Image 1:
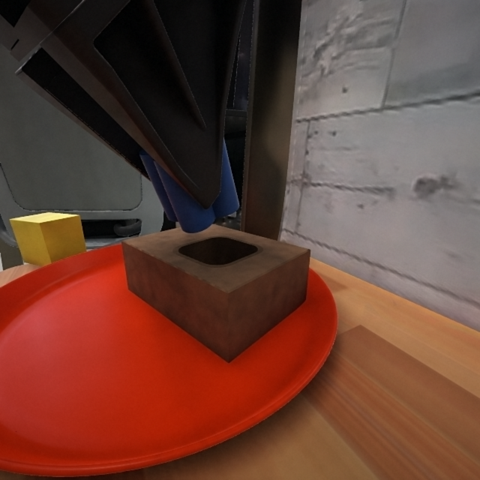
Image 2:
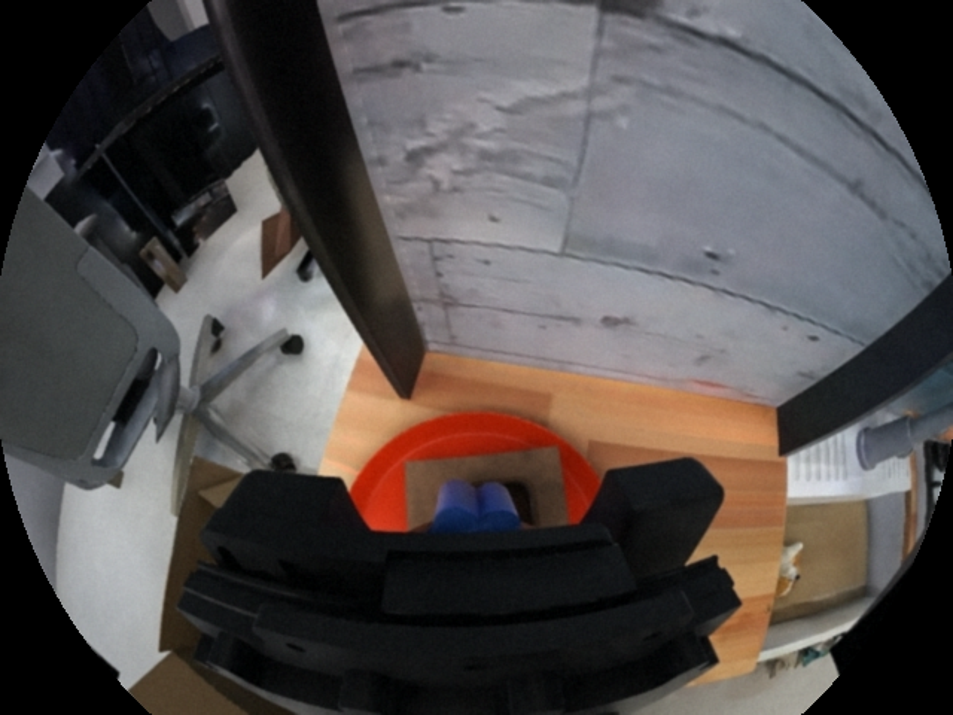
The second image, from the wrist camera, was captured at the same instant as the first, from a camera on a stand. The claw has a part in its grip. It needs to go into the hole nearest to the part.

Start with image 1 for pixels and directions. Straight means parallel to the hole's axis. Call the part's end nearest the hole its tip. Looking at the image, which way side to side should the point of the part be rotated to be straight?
Left
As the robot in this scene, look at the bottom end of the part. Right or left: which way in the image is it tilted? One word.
right
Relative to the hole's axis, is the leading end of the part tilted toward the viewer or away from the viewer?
away
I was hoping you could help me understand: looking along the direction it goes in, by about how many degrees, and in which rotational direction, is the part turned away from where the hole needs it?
11.4° clockwise
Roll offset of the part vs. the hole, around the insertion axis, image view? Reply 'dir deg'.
cw 11.4
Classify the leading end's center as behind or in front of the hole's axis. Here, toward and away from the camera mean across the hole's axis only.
behind
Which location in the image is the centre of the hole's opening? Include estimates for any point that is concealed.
(218, 249)
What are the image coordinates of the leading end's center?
(203, 210)
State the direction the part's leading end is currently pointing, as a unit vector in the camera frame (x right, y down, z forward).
[0.20, 0.78, 0.60]
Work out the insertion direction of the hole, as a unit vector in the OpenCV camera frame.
[-0.01, 0.95, 0.31]
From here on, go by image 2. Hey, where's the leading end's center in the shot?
(472, 513)
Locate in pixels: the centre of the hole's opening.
(501, 513)
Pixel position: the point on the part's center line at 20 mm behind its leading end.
(473, 528)
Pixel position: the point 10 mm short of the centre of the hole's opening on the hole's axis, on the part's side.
(501, 513)
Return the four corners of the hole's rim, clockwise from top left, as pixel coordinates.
(466, 485), (530, 478), (537, 540), (472, 547)
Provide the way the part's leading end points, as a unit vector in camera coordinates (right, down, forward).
[-0.04, 0.08, 1.00]
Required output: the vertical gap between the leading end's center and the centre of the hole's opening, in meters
0.0195 m
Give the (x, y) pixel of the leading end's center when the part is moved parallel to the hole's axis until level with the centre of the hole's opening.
(475, 512)
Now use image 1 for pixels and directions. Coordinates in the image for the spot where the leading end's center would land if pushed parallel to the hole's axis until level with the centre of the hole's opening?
(204, 242)
